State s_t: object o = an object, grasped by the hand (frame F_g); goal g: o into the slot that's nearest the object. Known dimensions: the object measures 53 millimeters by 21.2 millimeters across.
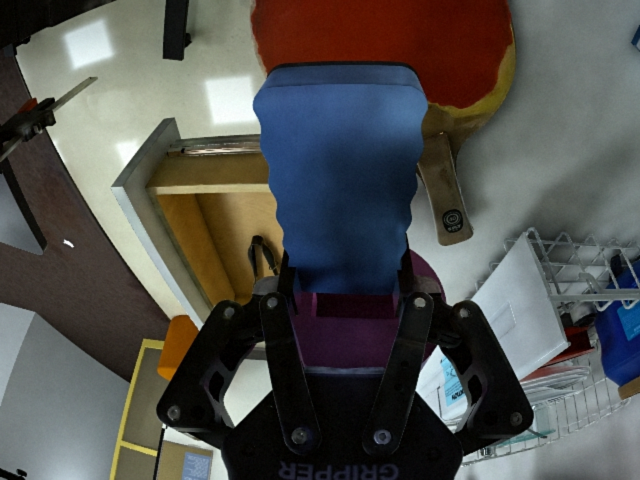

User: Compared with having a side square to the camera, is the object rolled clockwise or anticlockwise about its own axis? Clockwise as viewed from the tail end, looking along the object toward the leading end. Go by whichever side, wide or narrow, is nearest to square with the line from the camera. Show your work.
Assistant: Across its leading end, its midline runs from [302, 275] to [390, 278]
Square to the camera, that would run from [301, 278] to [390, 276]
So it's rolled about 4° clockwise
Answer: Clockwise
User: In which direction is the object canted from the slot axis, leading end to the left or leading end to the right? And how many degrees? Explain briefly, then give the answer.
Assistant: Leading end at [346, 277]
50 mm back along its center line: [344, 206]
If it were straight, that would be at [345, 206]
The difference has a component of 1.1 px to the left
At about 2.46 px/mm, that's 1.1 / 2.46 = 0.4 mm
Its tail end leans asin(0.4 / 50) = 0° that way
Answer: 0°
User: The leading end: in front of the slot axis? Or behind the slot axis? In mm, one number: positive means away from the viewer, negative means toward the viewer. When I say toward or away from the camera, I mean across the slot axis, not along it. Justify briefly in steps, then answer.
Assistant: Leading end at [346, 277], slot at [361, 299]
Gap along the axis ≈ 18.6 mm
Pushed straight in, it lands at [346, 296]
Its miss has a component of 2.8 px away from the viewer
Scale that way ≈ 1.51 px/mm
Offset = 2.8 / 1.51 = 1.9 mm
Answer: +1.9
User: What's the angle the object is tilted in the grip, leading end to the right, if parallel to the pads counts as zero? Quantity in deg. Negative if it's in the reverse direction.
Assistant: -1
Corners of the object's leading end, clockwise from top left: [304, 259], [390, 262], [391, 296], [299, 292]
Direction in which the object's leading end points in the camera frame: [0.07, 0.66, 0.75]
